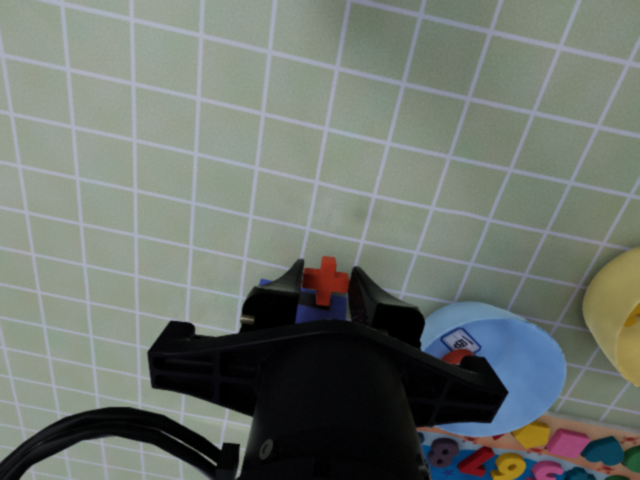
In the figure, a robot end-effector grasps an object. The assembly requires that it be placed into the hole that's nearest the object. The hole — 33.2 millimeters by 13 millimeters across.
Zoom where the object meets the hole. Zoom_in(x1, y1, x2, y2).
zoom_in(260, 260, 370, 370)
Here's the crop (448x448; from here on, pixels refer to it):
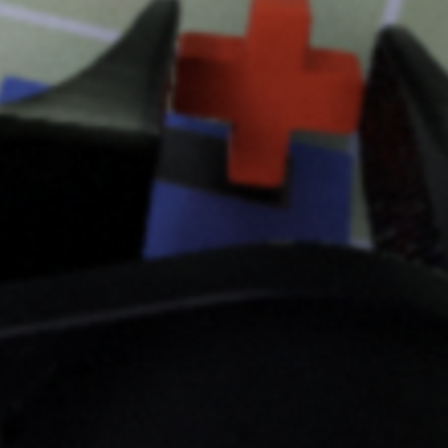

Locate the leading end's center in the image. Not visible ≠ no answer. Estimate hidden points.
(253,169)

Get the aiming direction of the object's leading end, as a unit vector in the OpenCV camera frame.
[-0.15, 0.95, 0.28]

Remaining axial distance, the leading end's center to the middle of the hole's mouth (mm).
8.2 mm

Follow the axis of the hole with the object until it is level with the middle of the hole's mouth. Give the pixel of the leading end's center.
(244,199)

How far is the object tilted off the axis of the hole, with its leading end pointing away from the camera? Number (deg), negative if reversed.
-18.6

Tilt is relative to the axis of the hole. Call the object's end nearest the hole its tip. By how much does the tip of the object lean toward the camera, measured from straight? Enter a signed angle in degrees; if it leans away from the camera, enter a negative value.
18.6°

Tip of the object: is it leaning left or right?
Right.

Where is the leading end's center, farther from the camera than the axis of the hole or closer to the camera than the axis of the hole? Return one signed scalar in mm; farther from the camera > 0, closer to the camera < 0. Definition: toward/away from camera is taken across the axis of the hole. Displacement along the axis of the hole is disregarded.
-5.9

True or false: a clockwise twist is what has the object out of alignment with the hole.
False
